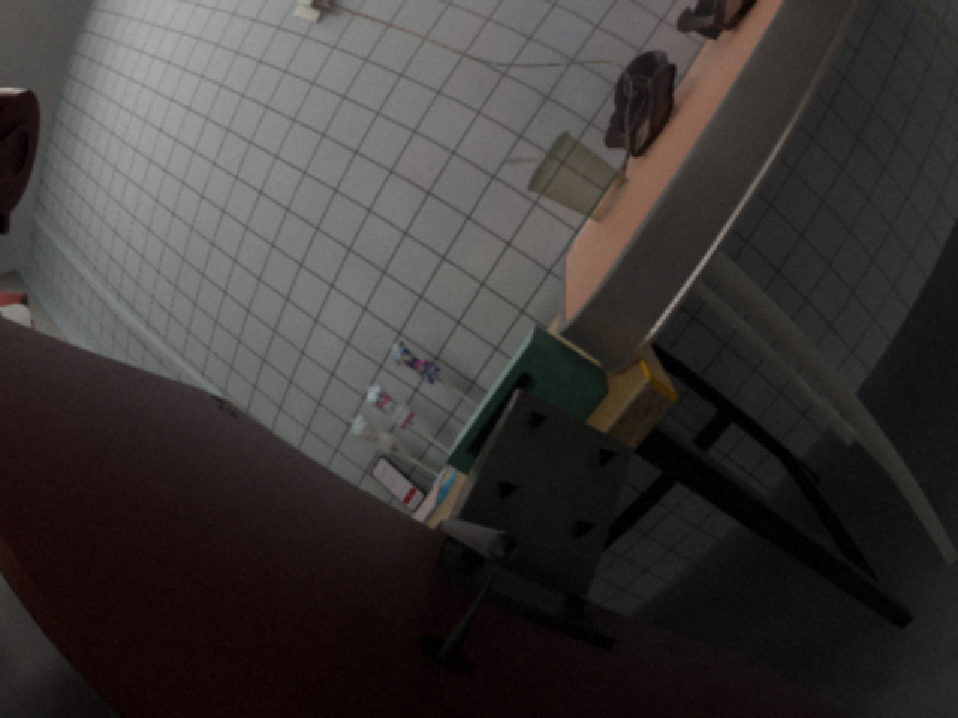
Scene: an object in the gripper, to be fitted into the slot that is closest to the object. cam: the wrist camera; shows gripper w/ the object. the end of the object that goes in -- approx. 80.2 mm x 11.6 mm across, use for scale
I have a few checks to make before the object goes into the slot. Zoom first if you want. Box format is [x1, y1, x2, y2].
[430, 360, 590, 520]
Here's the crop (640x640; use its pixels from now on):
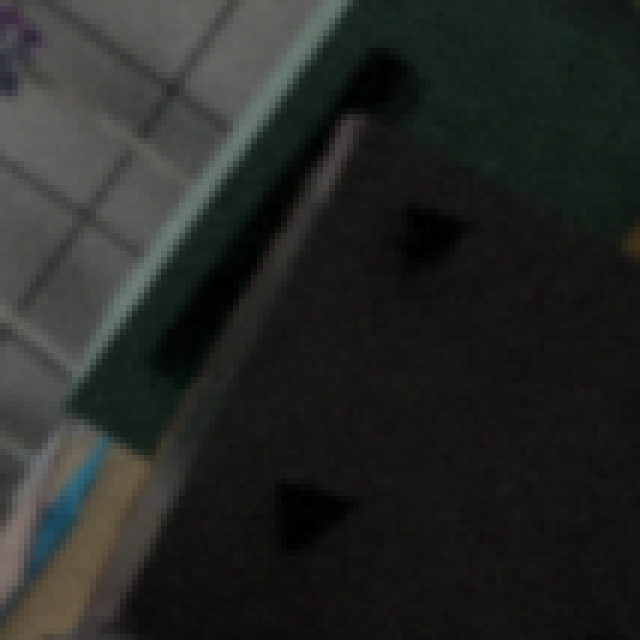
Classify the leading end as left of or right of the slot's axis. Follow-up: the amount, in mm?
2.9 mm right
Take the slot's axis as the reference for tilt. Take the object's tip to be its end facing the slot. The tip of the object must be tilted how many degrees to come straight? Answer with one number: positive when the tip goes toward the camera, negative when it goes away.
+11°
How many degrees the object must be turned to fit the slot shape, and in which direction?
6° clockwise
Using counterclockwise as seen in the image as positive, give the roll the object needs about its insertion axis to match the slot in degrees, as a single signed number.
-6
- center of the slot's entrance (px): (281, 231)
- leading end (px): (271, 314)
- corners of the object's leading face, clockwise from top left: (334, 131), (394, 163), (211, 483), (155, 454)
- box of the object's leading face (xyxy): [155, 131, 394, 483]
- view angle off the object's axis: 20°
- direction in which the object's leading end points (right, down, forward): [0.15, -0.14, 0.98]
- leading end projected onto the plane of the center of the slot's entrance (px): (297, 234)
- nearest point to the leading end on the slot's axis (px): (253, 311)
